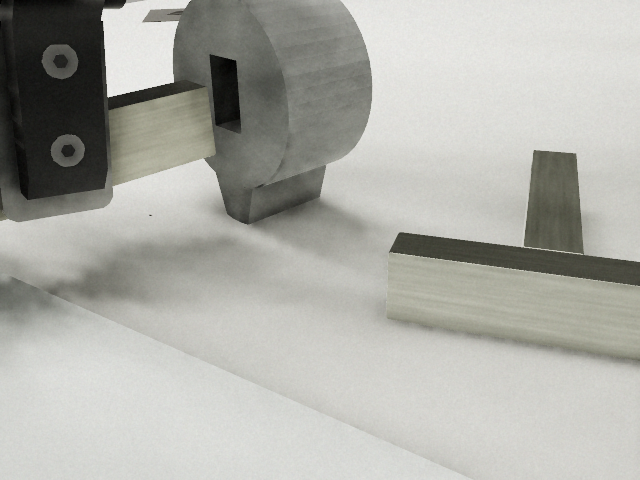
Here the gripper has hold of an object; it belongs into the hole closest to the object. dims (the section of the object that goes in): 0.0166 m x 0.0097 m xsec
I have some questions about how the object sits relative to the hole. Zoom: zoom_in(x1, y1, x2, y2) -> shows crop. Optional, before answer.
zoom_in(100, 0, 300, 200)
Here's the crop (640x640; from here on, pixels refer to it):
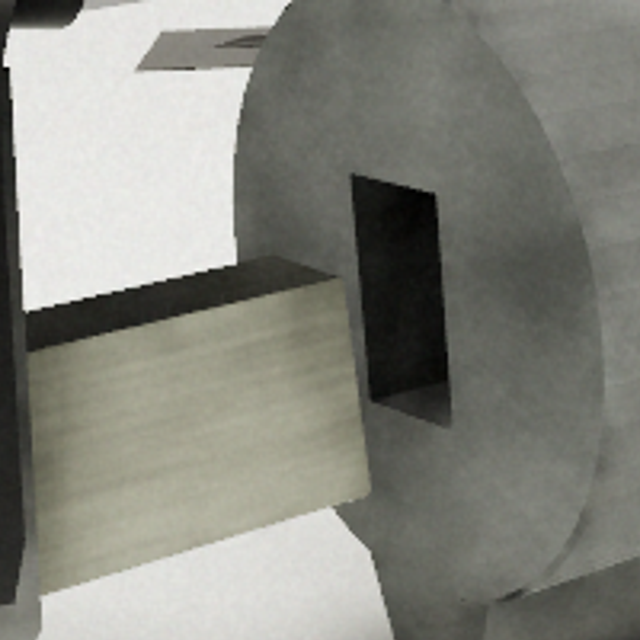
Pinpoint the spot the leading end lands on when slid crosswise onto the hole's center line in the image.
[321, 320]
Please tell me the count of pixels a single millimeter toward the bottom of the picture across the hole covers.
13.5
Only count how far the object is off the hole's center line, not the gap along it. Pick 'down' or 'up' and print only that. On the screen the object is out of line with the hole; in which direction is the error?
down
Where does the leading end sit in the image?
[326, 374]
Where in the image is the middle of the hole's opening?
[401, 302]
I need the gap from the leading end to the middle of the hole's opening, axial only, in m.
0.007 m
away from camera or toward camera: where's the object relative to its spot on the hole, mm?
away from camera, 1 mm
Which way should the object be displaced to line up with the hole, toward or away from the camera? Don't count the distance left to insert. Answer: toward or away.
toward
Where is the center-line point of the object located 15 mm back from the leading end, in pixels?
[142, 423]
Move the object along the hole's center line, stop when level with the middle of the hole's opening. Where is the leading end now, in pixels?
[405, 354]
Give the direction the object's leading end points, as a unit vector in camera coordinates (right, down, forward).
[0.77, -0.34, 0.54]
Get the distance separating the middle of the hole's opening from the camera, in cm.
16.0 cm
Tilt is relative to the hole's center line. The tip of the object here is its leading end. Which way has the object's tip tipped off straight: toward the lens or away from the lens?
Toward the lens, by 4°.
